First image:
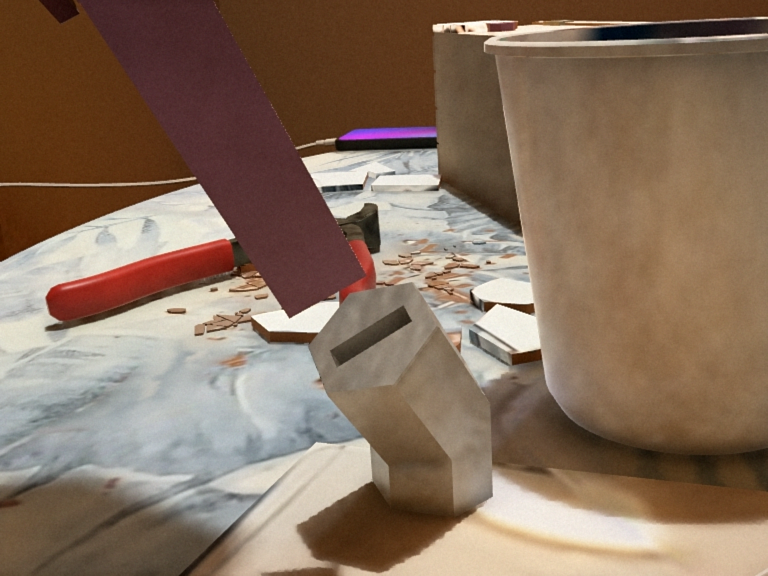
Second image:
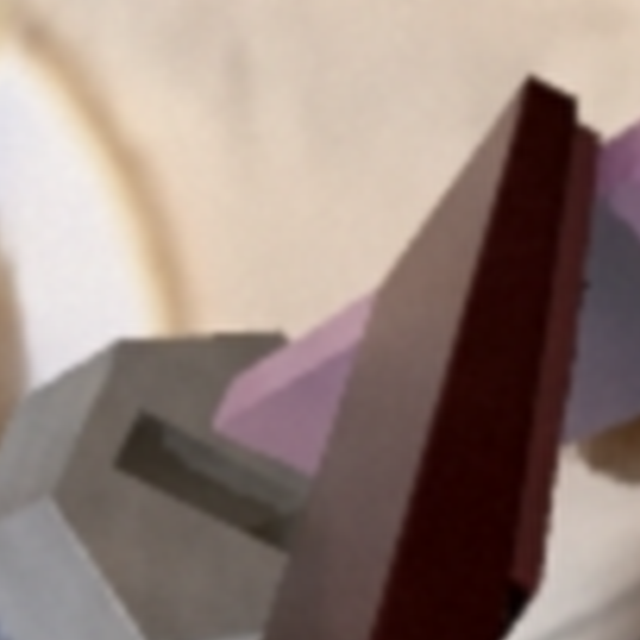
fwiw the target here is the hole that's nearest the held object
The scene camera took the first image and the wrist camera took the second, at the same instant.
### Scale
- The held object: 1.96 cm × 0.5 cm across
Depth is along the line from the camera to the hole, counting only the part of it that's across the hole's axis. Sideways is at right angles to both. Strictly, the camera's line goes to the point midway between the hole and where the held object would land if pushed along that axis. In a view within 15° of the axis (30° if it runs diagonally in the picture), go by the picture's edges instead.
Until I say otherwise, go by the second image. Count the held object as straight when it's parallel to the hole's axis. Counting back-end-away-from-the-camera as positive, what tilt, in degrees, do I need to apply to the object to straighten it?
5 degrees
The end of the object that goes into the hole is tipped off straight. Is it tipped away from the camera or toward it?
away
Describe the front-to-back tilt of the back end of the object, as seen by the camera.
Leaning toward the camera
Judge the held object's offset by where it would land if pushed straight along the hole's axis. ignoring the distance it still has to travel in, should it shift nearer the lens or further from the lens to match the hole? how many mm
nearer the lens, 2.2 mm
